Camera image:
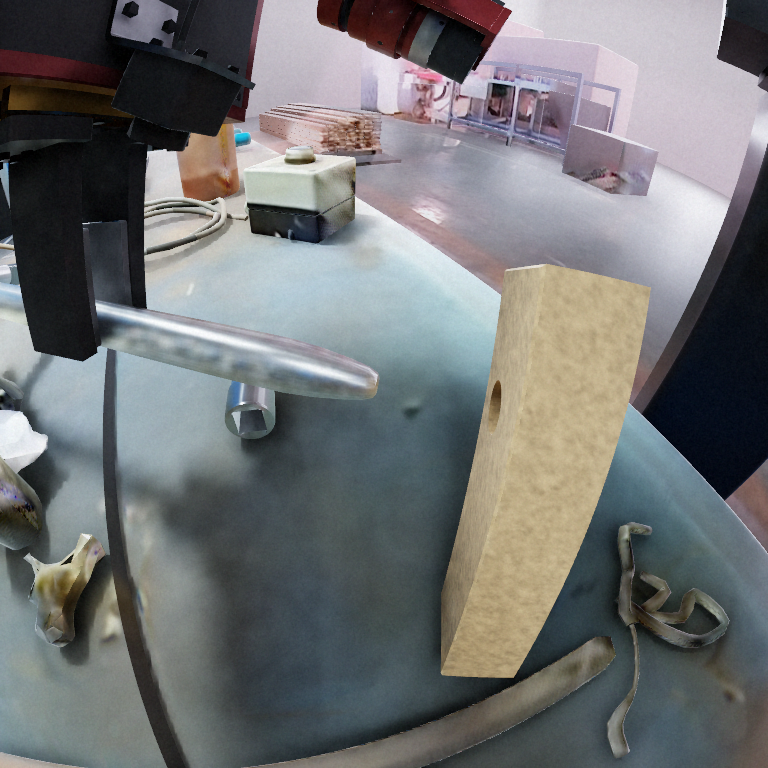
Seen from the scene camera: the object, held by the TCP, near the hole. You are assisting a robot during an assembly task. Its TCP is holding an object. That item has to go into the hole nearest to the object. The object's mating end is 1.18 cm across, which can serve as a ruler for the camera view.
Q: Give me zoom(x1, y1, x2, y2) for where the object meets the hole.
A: zoom(200, 220, 540, 560)
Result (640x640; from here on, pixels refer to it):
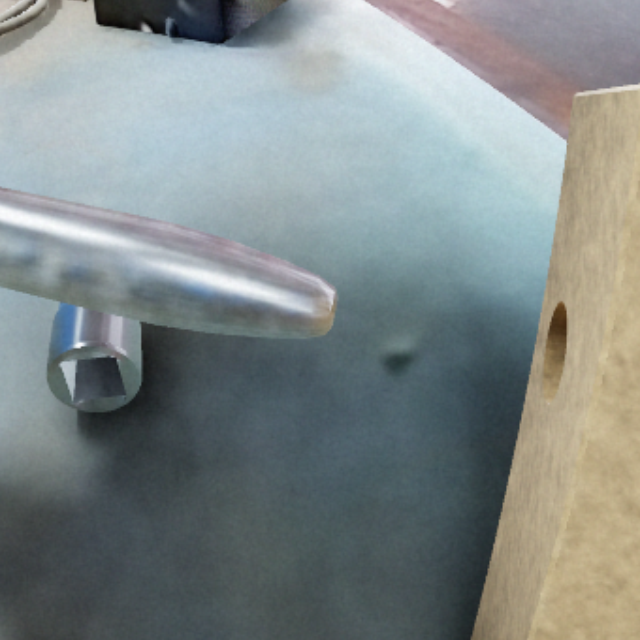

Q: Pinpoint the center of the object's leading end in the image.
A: (334, 312)

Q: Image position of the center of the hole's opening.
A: (554, 352)

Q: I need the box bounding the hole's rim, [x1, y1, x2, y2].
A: [543, 301, 567, 403]

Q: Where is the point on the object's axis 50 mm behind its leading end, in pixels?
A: (8, 238)

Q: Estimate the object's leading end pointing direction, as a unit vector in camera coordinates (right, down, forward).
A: [0.97, 0.22, -0.04]

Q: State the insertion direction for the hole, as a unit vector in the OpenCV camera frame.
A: [0.99, 0.13, -0.08]

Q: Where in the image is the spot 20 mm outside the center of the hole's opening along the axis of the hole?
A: (395, 332)

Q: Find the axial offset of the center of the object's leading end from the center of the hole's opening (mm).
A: 29 mm

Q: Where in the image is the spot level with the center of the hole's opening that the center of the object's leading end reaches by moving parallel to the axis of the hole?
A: (543, 339)

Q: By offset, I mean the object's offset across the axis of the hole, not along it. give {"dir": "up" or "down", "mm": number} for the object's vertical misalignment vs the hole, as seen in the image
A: {"dir": "up", "mm": 2}

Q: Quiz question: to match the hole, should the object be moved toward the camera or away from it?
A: Toward it

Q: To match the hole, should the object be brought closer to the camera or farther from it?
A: Closer

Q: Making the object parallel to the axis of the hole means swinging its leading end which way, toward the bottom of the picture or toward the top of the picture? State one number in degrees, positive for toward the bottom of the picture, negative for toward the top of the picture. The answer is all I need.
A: -5.2

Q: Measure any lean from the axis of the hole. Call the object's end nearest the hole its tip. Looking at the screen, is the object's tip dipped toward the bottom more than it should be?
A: Yes
